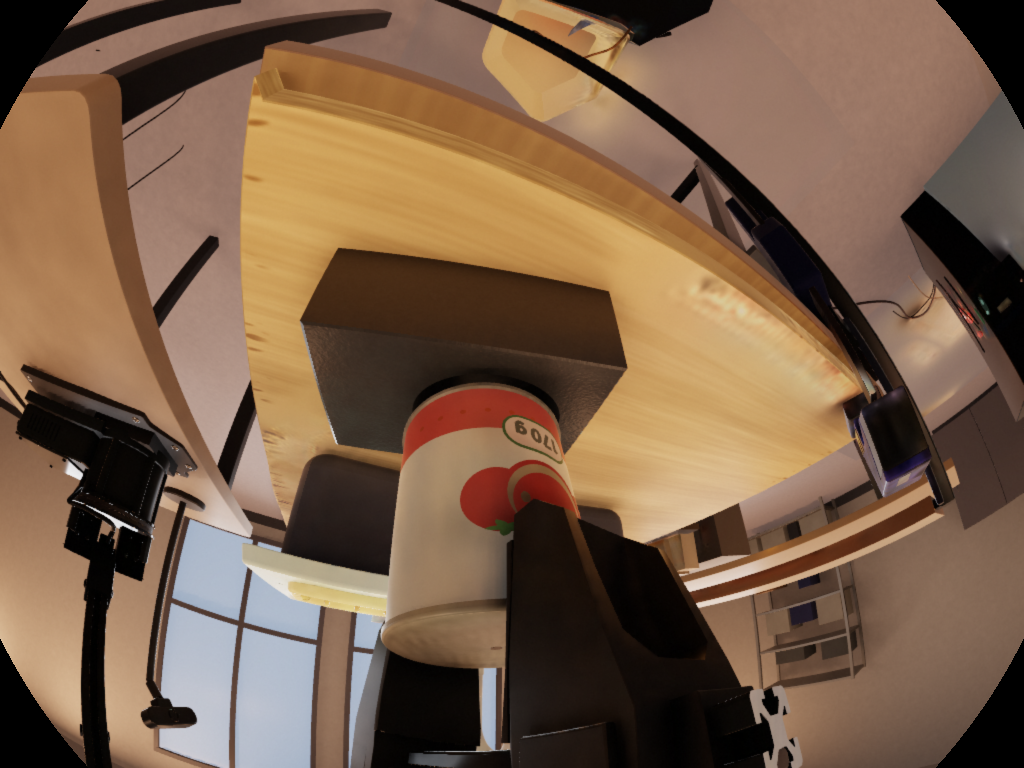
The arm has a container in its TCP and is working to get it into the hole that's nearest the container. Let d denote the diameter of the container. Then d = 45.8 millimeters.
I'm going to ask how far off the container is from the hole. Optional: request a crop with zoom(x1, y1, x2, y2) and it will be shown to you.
zoom(150, 140, 690, 680)
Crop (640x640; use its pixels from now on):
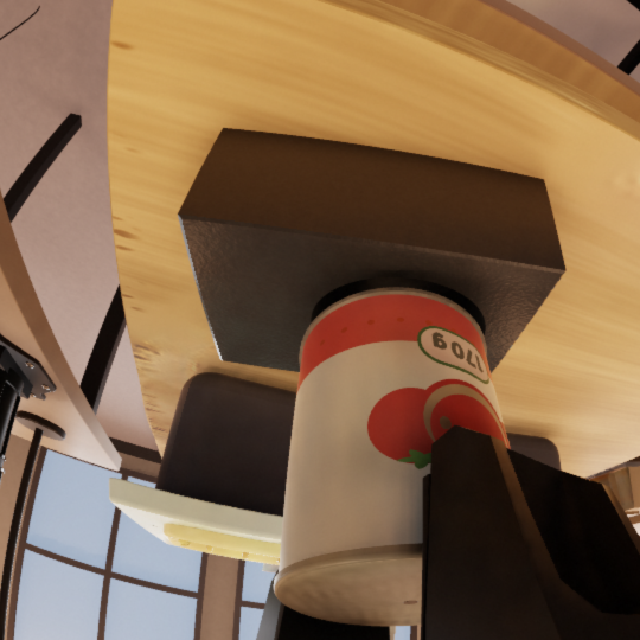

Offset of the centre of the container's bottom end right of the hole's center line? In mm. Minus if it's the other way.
-0.8

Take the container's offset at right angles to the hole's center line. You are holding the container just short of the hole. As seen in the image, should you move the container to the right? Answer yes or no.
Yes

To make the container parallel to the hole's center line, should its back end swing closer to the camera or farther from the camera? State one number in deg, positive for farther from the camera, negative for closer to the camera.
16.6

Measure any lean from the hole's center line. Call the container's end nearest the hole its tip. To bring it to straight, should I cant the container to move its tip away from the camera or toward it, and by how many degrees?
Tip toward the camera, 16.6°

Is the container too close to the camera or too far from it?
Too close

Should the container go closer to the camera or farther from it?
Farther

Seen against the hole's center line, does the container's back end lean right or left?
Right

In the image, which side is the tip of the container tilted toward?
Left
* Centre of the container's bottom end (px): [393, 361]
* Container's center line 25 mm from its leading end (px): [398, 445]
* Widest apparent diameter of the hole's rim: 175 px
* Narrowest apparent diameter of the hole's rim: 93 px
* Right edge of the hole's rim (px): [484, 335]
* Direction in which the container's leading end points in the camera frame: [-0.09, -0.60, 0.80]
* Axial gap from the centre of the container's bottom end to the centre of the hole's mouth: 13.0 mm
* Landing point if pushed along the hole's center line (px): [395, 316]
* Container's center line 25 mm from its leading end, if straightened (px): [388, 459]
